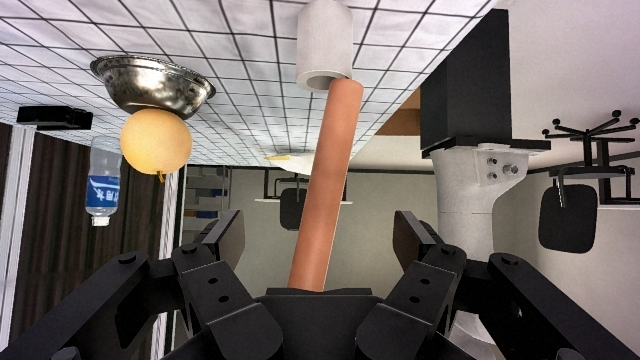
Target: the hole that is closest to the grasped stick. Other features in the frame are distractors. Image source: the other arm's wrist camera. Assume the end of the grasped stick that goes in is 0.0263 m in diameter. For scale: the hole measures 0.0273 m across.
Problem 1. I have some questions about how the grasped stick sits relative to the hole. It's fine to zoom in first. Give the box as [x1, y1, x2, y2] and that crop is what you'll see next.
[270, 20, 420, 170]
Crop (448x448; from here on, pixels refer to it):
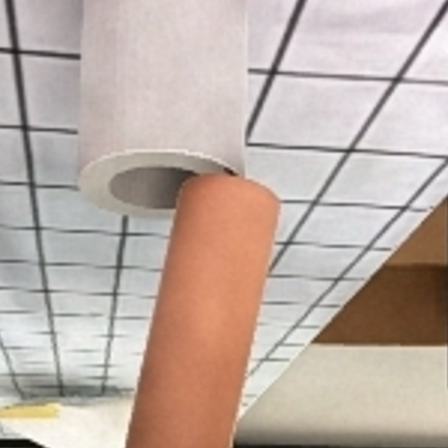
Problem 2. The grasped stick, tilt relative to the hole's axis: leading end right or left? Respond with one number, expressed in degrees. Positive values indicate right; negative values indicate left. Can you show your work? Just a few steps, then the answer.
Leading end at (231, 193)
50 mm back along its center line: (192, 385)
If it were straight, that would be at (227, 388)
The difference has a component of 34.6 px left
At about 4.03 px/mm, that's 34.6 / 4.03 = 8.6 mm
Its back end leans asin(8.6 / 50) = 10° that way, so its leading end points right
Answer: 10
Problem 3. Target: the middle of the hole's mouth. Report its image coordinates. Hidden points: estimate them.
(160, 188)
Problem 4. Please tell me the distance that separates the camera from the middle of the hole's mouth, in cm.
24.3 cm
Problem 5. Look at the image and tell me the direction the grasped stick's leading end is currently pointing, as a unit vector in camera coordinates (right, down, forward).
[0.20, -0.98, 0.07]
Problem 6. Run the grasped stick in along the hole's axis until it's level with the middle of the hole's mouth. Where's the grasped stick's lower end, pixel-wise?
(231, 183)
